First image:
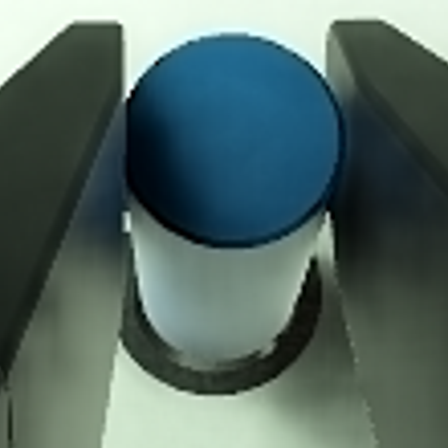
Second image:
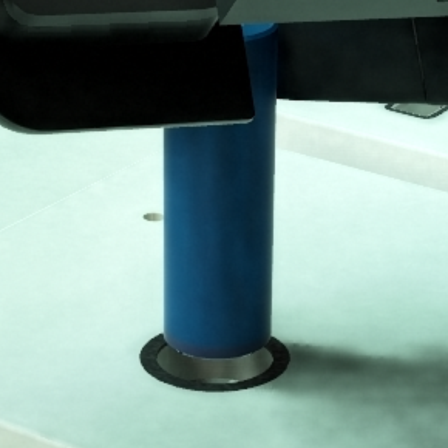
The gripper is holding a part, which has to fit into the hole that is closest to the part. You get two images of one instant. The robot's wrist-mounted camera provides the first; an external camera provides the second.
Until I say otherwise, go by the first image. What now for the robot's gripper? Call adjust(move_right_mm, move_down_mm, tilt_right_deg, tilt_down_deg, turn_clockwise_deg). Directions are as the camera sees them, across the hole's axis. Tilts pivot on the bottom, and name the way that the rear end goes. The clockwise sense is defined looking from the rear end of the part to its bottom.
adjust(-0.3, -0.2, 1, -1, 0)
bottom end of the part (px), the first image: (218, 284)
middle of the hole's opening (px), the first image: (214, 290)
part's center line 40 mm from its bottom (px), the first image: (228, 173)
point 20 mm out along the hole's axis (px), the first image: (221, 241)
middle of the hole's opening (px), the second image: (215, 356)
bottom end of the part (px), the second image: (217, 336)
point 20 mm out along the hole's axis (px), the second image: (217, 232)
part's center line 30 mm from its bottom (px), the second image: (219, 147)
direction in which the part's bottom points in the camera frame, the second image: [-0.05, 0.91, 0.42]
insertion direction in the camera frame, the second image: [-0.05, 0.92, 0.40]
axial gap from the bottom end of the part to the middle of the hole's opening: 3.3 mm
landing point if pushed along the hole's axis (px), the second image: (217, 356)
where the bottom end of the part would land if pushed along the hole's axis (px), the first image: (217, 292)
